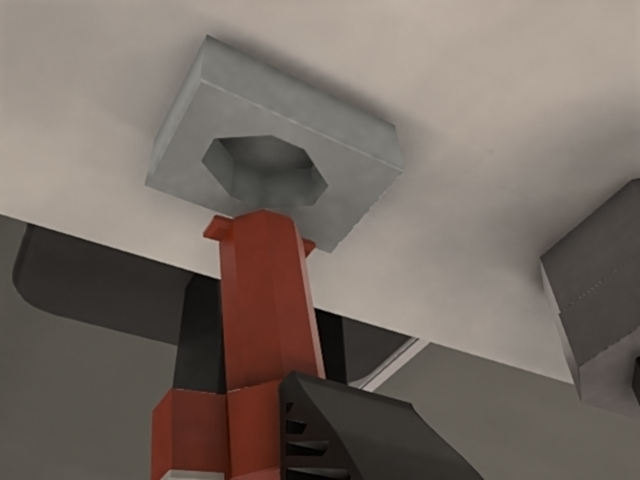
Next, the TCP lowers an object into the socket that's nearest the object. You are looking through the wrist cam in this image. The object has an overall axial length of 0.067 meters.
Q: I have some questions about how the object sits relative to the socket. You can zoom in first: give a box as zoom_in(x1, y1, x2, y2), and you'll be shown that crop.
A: zoom_in(110, 110, 450, 450)
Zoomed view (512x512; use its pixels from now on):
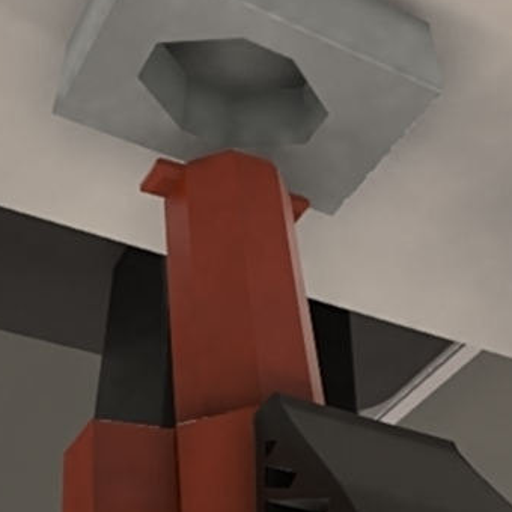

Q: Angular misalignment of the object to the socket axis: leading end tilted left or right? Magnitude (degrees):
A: left, 6°

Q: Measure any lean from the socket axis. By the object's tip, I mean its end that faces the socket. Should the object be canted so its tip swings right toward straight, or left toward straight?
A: Right

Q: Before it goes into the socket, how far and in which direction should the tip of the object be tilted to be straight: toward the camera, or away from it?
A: 3° away from the camera

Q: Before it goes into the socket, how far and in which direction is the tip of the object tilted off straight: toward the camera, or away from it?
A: 3° toward the camera

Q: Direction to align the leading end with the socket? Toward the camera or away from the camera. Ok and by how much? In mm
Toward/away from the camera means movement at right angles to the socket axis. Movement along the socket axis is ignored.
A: toward, 13.4 mm

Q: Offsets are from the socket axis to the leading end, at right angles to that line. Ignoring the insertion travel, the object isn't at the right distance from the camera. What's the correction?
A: Bring it closer to the camera.
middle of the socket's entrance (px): (235, 95)
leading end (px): (226, 185)
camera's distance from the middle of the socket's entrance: 16.2 cm
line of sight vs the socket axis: 41°
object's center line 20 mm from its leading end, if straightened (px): (223, 277)
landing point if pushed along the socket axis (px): (227, 152)
